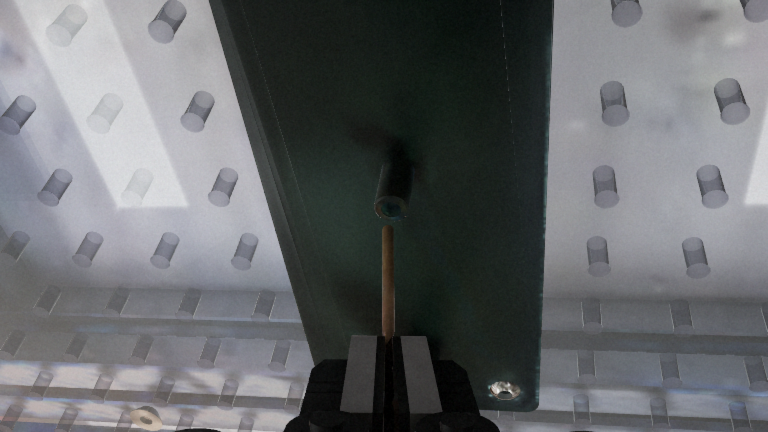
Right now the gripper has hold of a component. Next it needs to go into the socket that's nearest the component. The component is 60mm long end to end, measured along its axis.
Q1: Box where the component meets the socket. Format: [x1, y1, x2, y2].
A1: [290, 150, 480, 340]
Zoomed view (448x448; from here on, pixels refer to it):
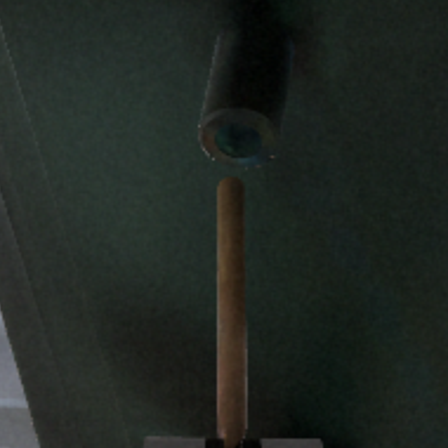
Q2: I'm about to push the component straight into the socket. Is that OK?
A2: No. Tilt the component's tail end 8 degrees left and 2 degrees toward the camera, pivoting on its leading end. Then slide it straight in.
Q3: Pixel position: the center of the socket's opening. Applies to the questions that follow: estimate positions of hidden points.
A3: (238, 141)
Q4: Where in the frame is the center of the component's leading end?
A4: (231, 184)
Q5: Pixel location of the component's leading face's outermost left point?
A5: (218, 183)
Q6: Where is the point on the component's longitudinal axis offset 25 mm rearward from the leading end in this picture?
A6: (232, 403)
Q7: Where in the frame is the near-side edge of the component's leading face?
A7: (233, 175)
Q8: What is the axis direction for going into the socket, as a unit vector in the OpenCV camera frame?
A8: [0.13, -0.68, 0.72]
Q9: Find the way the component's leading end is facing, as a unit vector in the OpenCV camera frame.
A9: [0.00, -0.73, 0.69]
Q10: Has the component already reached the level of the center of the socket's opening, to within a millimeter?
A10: no
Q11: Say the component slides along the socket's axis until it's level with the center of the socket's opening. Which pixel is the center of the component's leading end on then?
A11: (239, 140)
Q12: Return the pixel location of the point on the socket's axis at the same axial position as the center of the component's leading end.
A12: (230, 185)
